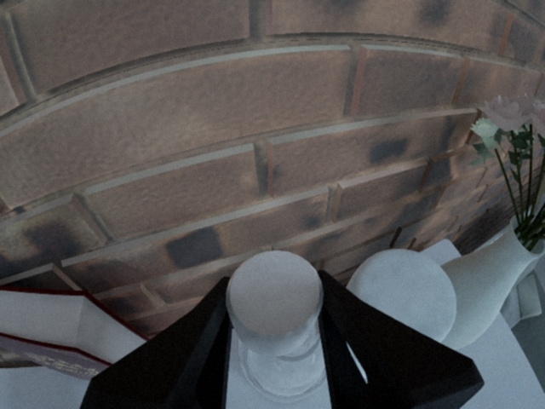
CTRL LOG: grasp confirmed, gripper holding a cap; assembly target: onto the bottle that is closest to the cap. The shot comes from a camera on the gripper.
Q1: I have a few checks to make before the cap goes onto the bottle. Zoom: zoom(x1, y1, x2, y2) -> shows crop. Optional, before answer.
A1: zoom(170, 239, 340, 409)
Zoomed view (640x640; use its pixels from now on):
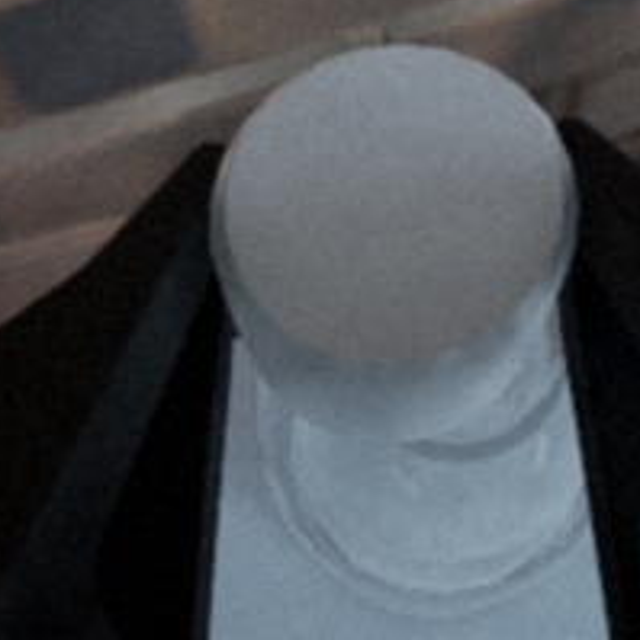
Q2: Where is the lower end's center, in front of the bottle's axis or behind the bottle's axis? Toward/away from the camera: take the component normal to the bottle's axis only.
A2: In front
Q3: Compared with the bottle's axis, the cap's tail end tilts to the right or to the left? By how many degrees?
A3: Right, 1 degree
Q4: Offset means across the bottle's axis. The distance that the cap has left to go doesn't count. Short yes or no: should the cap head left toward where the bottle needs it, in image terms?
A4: No
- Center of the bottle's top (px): (470, 306)
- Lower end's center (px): (391, 292)
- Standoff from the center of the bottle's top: 29.1 mm
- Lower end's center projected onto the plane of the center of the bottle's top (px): (393, 354)
